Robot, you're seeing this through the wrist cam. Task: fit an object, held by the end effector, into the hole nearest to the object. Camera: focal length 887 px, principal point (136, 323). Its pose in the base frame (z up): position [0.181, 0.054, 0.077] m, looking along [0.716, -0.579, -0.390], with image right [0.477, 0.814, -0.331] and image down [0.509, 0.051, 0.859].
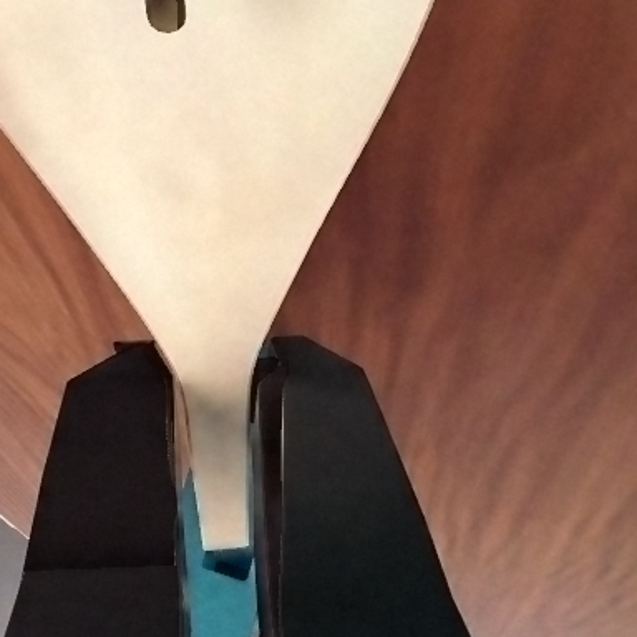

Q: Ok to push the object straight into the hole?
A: No. Swing the object's tail end 2 deg toward the bottom of the picture, pivoting on its leading end. Twist it 21 deg clockwise, as seen from its tail end. Then guide it straight in.
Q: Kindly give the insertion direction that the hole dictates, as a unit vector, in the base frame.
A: [0.92, -0.39, 0.00]
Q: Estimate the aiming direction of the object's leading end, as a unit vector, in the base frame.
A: [0.92, -0.38, 0.04]
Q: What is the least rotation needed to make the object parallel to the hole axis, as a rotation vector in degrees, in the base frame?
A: [1, 2, 0]
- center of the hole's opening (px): (228, 556)
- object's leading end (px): (224, 533)
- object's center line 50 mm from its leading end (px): (211, 417)
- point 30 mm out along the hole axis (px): (222, 515)
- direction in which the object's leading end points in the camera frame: [0.12, 0.49, 0.87]
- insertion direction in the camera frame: [0.13, 0.45, 0.88]
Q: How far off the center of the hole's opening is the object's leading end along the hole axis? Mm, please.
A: Can't tell exactly when looking along the axis: roughly 15 to 33 mm. A side view would settle it.
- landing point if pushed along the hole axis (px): (228, 556)
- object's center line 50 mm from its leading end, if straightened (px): (208, 433)
